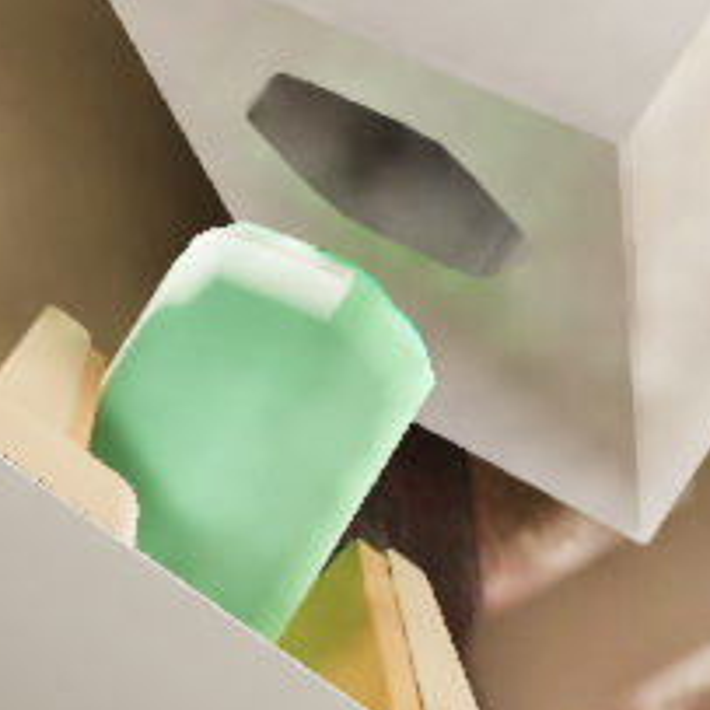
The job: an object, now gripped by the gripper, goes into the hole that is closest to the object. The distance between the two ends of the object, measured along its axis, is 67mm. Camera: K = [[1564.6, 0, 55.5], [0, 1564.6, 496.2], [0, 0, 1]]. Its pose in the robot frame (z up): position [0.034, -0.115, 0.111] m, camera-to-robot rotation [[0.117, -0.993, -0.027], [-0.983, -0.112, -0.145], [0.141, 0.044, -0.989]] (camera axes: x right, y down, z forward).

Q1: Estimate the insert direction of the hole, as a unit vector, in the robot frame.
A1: [0.89, -0.46, 0.00]
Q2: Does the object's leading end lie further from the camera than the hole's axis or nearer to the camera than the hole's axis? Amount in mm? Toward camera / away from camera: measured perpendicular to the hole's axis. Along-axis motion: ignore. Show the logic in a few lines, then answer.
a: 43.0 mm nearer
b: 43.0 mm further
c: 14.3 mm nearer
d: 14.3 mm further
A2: Leading end at (318, 293), hole at (383, 181)
Gap along the axis ≈ 6.2 mm
Pushed straight in, it lands at (359, 232)
Its miss has a component of 55.7 px further from the camera
Scale that way ≈ 3.89 px/mm
Offset = 55.7 / 3.89 = 14.3 mm
So: d
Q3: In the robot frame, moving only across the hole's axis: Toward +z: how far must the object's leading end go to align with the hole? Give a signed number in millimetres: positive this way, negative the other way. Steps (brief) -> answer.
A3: Move to the right ≈ -0.6 mm, along [-0.45, -0.87, 0.21]
Move further from the camera ≈ -14.3 mm, along [-0.09, -0.18, -0.98]
z: -0.6 × 0.21 + -14.3 × -0.98 = 13.9 mm
So: +13.9
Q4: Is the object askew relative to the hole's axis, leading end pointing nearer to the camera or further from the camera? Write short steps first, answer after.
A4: If it were straight, the object would be seen about 76° from end-on
It's seen about 66° from end-on
Its back end leans 76 - 66 = 10° nearer to the camera, so its leading end points further from the camera
So: further
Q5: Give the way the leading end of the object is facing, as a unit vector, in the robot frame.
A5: [0.87, -0.46, -0.19]
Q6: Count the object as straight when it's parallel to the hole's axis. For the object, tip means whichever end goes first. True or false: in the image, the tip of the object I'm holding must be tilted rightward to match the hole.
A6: True
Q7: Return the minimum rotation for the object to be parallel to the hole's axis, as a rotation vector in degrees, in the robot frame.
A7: [-5, -10, 1]
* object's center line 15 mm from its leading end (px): (227, 439)
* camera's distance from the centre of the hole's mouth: 12.1 cm
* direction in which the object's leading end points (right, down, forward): [0.53, -0.82, 0.23]
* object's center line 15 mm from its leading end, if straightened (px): (218, 442)
